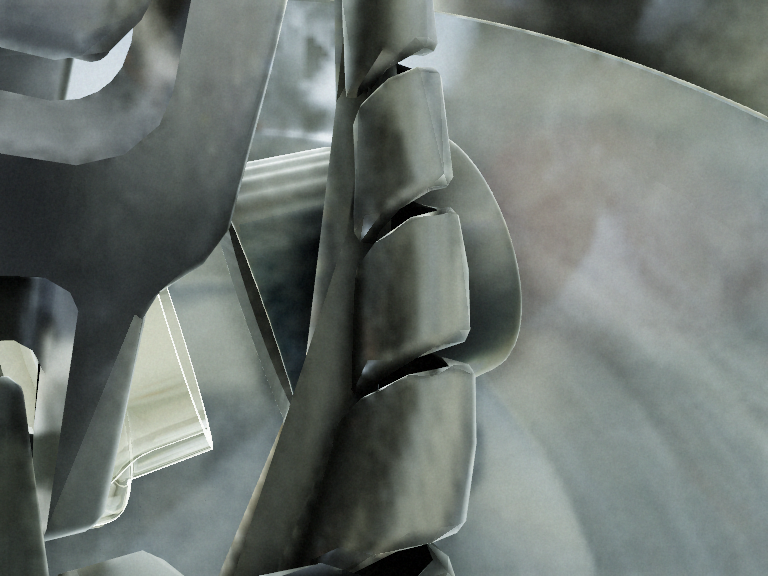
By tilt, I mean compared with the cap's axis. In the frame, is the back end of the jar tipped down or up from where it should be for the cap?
up
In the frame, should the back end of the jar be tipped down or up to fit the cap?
down
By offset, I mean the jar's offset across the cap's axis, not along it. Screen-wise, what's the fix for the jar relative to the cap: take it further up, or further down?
Take it further down on the screen.
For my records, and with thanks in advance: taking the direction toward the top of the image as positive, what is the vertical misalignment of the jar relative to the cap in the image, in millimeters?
+2 mm
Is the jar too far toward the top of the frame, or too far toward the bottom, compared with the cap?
Too far toward the top
